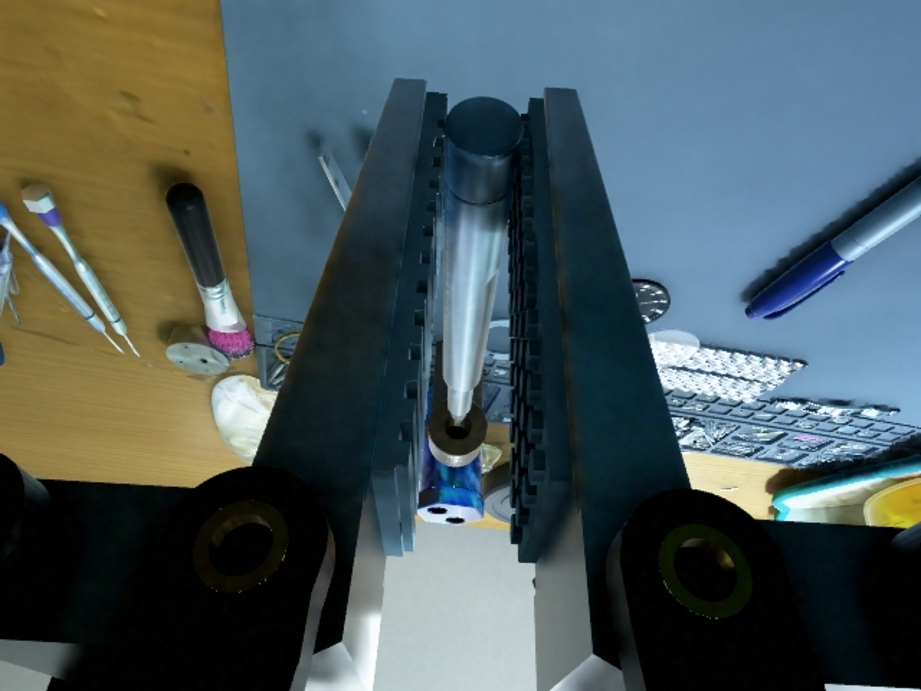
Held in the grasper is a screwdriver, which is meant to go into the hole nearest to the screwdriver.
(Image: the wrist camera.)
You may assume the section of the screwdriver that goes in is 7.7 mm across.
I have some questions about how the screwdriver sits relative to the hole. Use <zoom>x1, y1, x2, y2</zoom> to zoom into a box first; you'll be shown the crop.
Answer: <zoom>360, 360, 510, 510</zoom>
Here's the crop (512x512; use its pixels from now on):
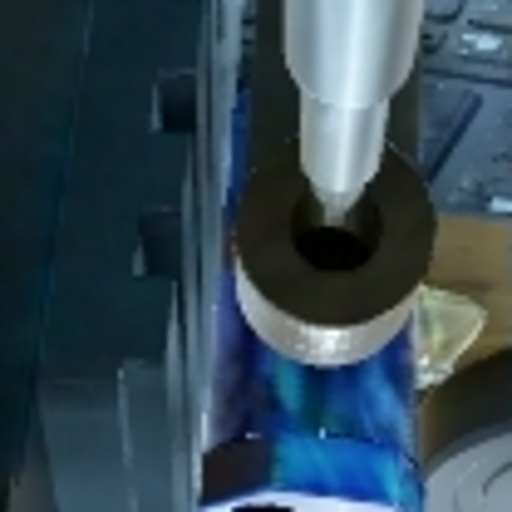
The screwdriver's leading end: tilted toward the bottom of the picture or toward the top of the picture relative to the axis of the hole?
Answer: down
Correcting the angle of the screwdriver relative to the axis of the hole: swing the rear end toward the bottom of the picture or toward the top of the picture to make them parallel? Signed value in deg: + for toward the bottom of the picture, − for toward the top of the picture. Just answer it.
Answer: 4
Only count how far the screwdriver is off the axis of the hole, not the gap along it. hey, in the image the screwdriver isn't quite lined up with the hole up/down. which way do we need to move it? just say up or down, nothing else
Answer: up
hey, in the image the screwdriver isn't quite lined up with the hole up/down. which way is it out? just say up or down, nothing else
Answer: down
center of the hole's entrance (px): (336, 226)
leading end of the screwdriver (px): (335, 208)
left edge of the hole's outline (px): (289, 225)
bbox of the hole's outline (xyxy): [289, 181, 382, 272]
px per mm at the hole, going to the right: 9.0
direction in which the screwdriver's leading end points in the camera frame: [-0.03, 0.40, 0.91]
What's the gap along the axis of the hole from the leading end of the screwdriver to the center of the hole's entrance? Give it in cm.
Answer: Hard to tell when looking along the axis: about 1.10 to 3.40 cm. A look from the side would settle it.
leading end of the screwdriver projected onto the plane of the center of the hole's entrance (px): (329, 239)
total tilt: 4°
